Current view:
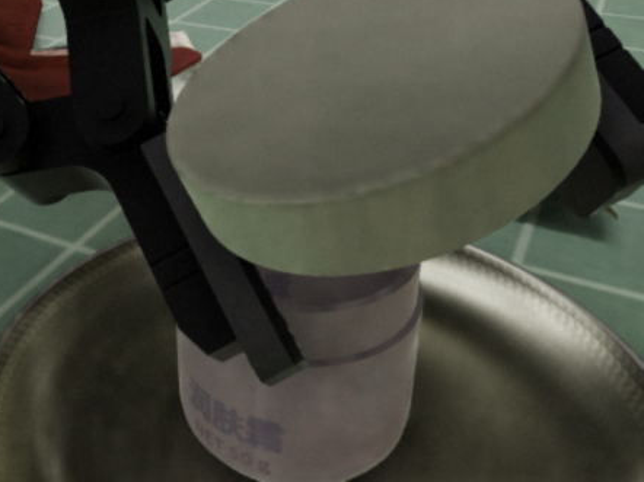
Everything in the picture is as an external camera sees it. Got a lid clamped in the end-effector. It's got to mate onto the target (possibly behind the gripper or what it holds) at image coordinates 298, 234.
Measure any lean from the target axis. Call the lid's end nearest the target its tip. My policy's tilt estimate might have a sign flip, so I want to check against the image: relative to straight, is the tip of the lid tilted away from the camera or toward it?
The tip is tilted away from the camera.

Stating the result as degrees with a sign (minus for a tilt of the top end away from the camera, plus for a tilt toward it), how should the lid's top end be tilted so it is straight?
-9°

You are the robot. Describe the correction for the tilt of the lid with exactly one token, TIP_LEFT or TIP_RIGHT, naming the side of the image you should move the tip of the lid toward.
TIP_LEFT

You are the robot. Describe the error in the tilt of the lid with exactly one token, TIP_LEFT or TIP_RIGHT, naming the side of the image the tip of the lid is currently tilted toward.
TIP_RIGHT

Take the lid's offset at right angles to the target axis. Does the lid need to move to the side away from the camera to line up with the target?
Yes

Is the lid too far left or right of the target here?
right
